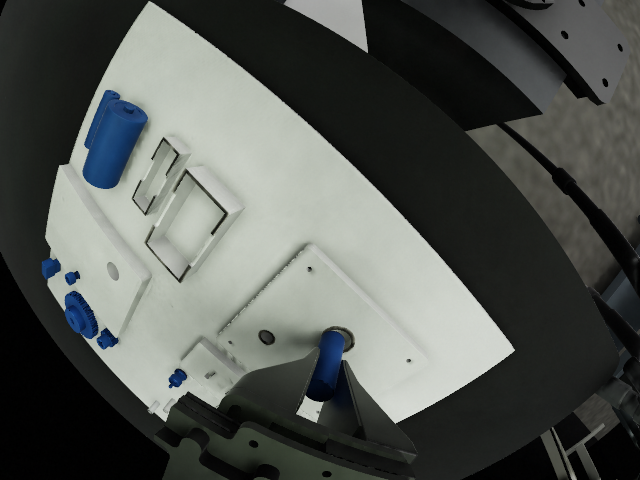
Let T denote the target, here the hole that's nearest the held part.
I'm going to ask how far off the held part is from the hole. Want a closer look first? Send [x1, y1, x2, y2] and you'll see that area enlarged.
[290, 320, 390, 420]
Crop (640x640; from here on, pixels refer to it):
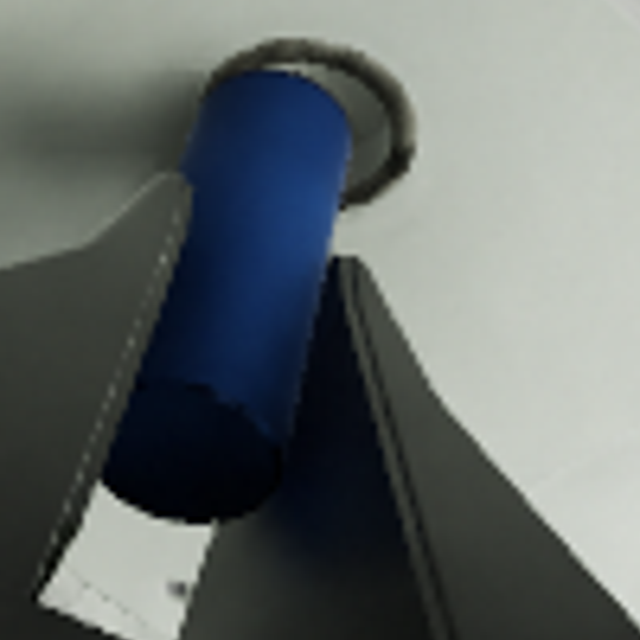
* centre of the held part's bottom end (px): [273, 132]
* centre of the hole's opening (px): [307, 131]
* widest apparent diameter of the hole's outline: 171 px
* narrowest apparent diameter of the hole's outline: 132 px
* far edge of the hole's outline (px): [290, 194]
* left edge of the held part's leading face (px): [197, 113]
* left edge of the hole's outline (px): [223, 111]
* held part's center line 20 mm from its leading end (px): [241, 247]
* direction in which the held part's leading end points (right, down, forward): [0.18, -0.21, 0.96]
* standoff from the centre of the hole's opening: 1.7 mm
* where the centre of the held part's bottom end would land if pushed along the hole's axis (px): [276, 122]
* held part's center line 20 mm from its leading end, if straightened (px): [238, 261]
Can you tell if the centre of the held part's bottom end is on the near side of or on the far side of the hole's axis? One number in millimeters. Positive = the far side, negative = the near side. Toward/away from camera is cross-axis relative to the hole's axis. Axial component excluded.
-0.3
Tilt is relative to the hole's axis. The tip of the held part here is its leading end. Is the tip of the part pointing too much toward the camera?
No
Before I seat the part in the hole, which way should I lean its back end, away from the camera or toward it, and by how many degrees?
Away from the camera, by 5 degrees.
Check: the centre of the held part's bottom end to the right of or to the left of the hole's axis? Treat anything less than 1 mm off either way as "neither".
left
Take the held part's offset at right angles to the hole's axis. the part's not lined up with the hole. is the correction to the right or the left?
to the right
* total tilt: 5 degrees
